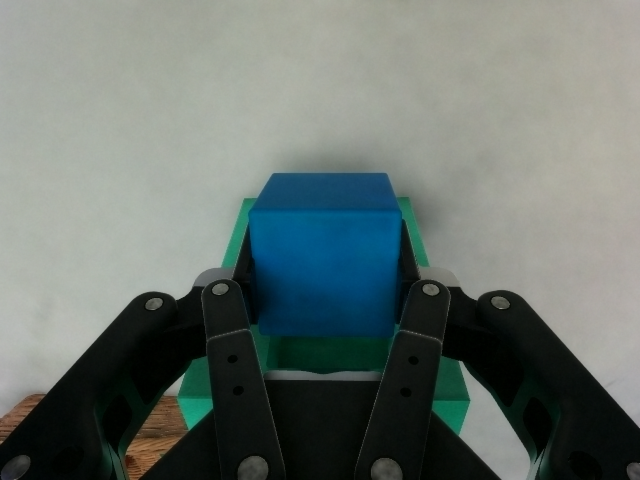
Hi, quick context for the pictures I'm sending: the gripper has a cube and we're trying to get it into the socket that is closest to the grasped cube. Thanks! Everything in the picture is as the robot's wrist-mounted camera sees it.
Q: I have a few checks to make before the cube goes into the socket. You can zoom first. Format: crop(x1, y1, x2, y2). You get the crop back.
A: crop(200, 140, 470, 410)
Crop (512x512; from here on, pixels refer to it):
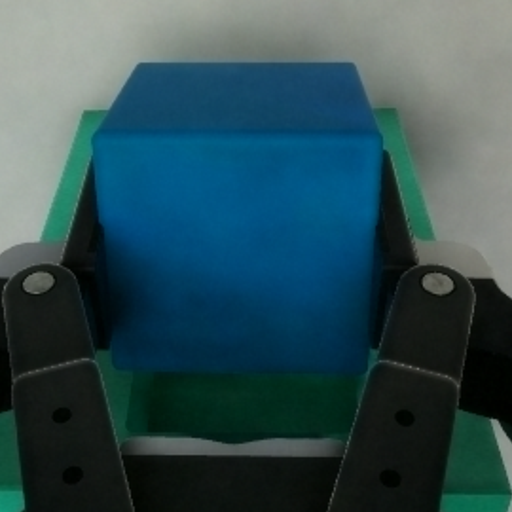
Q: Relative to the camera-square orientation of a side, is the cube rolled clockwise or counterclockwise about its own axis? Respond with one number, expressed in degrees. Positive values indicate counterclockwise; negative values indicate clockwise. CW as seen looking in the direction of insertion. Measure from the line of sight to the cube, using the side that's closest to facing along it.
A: -2
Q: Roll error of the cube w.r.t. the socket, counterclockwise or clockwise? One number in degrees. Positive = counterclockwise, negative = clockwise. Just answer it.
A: -2
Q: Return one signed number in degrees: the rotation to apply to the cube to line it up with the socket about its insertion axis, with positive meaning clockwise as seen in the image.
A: -2
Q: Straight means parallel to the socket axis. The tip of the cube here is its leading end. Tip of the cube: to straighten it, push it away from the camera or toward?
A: Away
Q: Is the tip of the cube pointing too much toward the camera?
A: Yes
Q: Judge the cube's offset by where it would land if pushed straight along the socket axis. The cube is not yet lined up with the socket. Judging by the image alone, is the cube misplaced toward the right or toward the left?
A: Toward the left
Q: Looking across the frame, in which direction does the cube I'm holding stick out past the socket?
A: To the left.
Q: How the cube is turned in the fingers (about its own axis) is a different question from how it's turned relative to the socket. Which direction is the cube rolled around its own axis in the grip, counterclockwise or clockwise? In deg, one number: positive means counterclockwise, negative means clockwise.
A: -1
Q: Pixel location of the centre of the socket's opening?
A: [253, 336]
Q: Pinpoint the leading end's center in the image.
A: [243, 307]
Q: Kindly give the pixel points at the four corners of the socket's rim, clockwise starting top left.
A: [150, 260], [356, 260], [386, 433], [124, 432]
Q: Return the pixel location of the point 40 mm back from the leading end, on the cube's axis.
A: [241, 137]
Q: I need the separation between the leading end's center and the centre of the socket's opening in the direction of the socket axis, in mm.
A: 9.3 mm
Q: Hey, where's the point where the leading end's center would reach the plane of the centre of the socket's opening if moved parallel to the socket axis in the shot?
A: [243, 336]
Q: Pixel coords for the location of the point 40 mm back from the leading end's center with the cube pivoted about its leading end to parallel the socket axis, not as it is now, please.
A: [241, 157]
